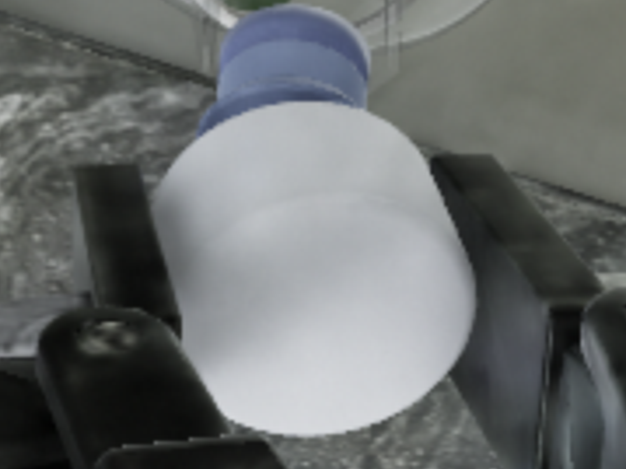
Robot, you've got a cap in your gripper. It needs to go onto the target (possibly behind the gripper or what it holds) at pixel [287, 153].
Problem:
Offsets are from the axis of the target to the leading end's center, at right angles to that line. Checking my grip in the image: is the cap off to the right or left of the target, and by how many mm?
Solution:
Right, 1.0 mm

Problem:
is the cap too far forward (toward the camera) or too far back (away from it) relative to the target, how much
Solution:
too far back, 4.4 mm

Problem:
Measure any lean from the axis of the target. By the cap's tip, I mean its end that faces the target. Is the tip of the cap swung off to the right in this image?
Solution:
No.

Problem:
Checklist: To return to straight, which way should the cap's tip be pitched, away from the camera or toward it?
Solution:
The tip should be pitched 15° toward the camera.
